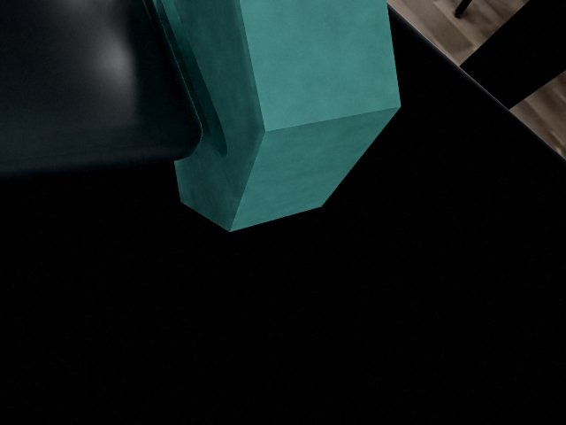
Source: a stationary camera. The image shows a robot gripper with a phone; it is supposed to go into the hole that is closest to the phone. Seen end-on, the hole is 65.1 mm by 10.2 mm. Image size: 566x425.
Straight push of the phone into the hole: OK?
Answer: No. Tilt the phone's rear end 4.6° down in the image and 6.2° away from the camera, pivoting on its leading end. Move the phone 0.6 mm up in the image and 7.5 mm towards the camera. Then slide it straight in.
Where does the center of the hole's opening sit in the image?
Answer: x=187, y=55
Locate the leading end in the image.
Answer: x=173, y=59
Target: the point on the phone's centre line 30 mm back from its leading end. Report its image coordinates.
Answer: x=54, y=60
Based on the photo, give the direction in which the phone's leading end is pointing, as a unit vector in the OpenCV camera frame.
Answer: [0.85, -0.20, 0.49]
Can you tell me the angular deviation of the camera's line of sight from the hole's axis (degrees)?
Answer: 77.0°
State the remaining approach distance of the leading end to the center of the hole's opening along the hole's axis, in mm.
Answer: 2.5 mm
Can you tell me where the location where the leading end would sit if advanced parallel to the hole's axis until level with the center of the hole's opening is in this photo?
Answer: x=182, y=58
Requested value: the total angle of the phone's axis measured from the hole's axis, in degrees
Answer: 7.7°
